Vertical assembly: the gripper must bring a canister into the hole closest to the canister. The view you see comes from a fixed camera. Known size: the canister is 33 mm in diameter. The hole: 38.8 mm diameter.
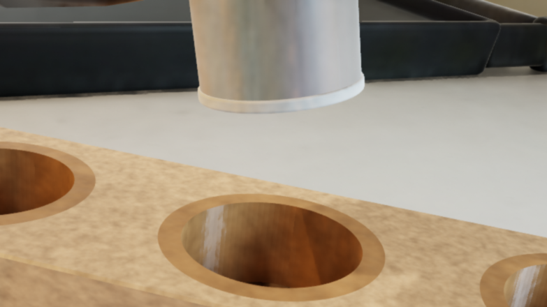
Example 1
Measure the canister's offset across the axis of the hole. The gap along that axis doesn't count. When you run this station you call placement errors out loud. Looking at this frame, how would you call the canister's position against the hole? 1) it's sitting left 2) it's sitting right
1
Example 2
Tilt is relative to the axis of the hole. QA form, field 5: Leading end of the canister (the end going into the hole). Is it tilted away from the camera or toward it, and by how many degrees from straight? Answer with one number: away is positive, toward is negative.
-2°
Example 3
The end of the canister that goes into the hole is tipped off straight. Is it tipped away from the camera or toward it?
toward
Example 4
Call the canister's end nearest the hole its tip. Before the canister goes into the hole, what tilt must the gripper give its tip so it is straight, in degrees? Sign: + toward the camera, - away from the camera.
-2°
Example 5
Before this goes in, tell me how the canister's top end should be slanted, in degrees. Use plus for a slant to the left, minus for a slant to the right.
-11°
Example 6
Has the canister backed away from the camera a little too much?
Yes
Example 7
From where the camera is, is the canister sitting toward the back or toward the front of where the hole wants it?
back
